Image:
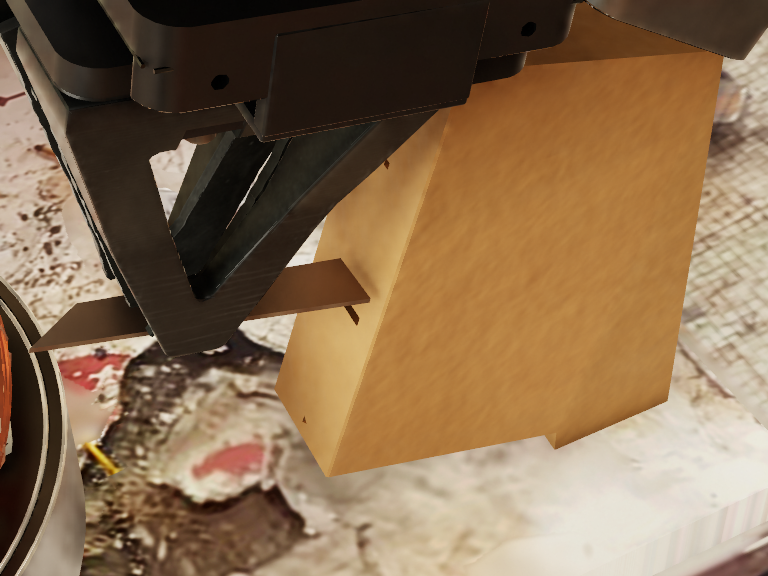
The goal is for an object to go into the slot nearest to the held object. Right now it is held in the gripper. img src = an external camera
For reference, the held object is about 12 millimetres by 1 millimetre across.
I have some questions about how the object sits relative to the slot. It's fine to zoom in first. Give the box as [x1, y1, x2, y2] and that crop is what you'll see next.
[230, 170, 450, 390]
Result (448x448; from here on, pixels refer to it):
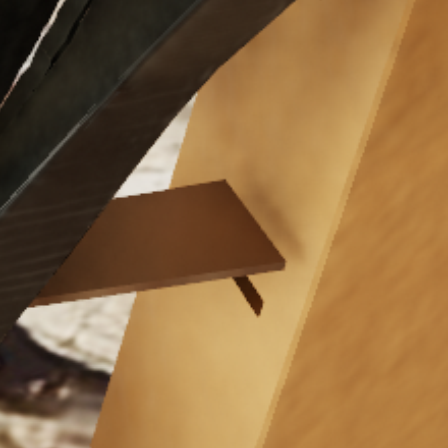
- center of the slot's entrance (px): [230, 263]
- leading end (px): [254, 224]
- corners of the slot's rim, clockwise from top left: [203, 209], [264, 301], [258, 318], [198, 225]
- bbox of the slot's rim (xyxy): [198, 209, 264, 318]
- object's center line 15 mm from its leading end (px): [109, 249]
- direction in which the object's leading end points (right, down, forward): [0.86, -0.15, 0.49]
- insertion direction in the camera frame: [0.86, -0.12, 0.49]
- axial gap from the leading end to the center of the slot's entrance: 2.5 mm
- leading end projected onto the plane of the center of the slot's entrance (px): [278, 220]
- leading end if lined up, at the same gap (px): [207, 266]
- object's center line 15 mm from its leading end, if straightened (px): [108, 244]
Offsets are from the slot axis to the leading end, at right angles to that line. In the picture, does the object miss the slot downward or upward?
It misses upward in the picture.
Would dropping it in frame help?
Yes
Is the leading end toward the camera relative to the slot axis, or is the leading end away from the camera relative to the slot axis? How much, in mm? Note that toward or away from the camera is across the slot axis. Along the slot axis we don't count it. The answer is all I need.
toward, 10.2 mm
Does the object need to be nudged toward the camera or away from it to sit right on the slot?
Away from it
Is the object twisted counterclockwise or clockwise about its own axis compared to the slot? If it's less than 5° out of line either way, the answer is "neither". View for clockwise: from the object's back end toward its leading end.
neither
